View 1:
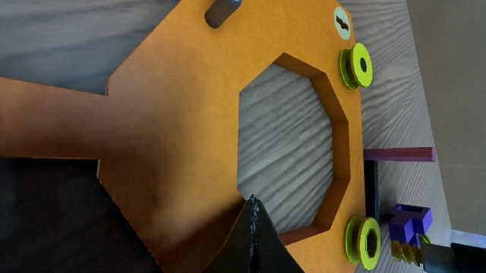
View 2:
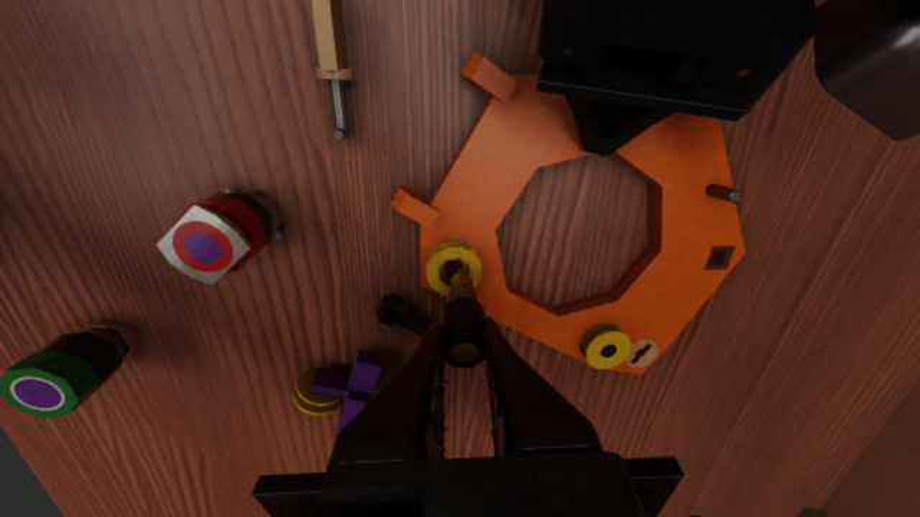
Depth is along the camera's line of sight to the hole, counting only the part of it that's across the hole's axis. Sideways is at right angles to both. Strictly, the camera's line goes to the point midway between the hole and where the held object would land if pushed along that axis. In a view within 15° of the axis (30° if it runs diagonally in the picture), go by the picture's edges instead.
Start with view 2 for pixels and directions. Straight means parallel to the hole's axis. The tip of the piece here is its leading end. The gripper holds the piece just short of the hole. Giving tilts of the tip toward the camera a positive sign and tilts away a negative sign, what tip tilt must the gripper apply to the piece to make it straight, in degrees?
-10°
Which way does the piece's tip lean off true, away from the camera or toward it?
Toward
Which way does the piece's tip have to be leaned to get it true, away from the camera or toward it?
Away
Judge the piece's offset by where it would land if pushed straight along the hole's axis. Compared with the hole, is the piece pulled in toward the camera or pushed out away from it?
Pulled in
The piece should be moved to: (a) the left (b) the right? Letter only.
a
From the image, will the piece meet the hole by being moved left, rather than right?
Yes
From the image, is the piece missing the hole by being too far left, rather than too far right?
No
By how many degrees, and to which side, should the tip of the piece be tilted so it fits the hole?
7° to the left
